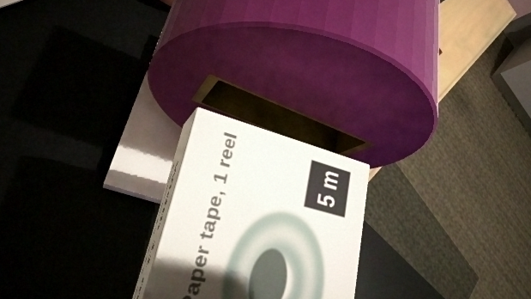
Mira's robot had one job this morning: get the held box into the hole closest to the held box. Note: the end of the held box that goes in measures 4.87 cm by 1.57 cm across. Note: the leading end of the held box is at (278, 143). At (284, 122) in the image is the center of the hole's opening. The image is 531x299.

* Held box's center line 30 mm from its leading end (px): (255, 259)
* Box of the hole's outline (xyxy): [200, 79, 366, 155]
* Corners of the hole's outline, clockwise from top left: (218, 79), (366, 142), (334, 155), (200, 102)
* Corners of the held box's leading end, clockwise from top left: (197, 103), (370, 164), (337, 173), (184, 122)
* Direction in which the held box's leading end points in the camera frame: [0.20, -0.93, 0.30]
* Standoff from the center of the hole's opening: 11.4 mm
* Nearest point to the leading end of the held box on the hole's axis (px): (278, 157)
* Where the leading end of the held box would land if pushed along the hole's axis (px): (285, 106)
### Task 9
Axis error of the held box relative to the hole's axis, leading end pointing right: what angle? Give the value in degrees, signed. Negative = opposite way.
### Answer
0
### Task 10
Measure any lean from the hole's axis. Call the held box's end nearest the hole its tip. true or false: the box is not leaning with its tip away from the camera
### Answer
true
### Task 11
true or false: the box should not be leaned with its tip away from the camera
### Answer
false
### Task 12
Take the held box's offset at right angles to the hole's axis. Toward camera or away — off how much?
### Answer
10.0 mm toward the camera.
